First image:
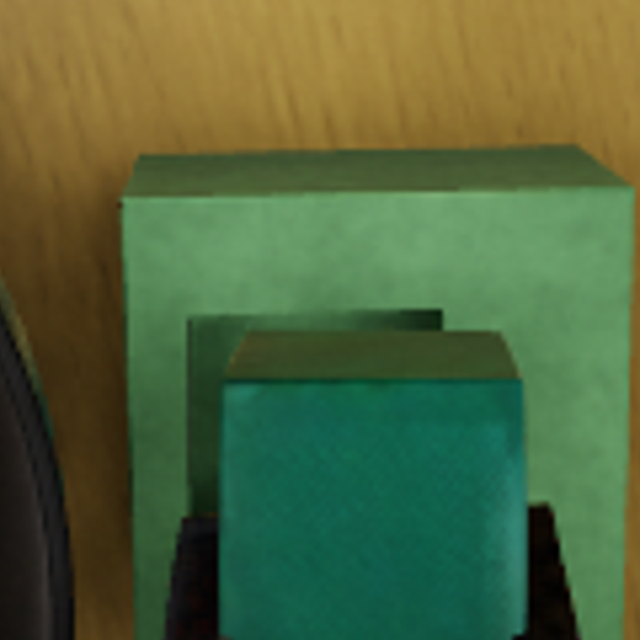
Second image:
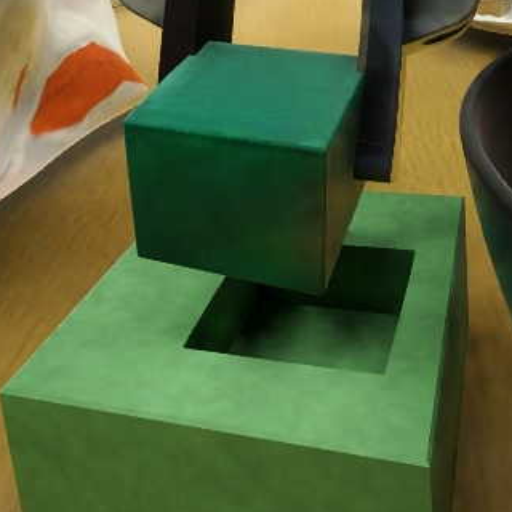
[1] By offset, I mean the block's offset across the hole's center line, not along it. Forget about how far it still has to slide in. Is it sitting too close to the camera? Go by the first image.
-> Yes

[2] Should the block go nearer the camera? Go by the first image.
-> No

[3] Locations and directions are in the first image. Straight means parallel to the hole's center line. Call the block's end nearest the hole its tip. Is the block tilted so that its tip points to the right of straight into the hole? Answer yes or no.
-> yes

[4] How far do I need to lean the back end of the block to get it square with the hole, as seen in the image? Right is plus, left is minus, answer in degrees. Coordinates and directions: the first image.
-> 6°

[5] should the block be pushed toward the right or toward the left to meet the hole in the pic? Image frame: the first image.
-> toward the left

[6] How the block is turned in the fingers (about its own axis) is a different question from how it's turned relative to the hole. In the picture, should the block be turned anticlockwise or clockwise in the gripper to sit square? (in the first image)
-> anticlockwise

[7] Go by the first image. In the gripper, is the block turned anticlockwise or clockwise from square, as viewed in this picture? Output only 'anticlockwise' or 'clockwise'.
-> clockwise

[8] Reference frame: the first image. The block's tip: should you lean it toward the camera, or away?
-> toward

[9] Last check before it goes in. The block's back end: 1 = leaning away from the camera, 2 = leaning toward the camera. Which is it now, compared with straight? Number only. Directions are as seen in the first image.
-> 2
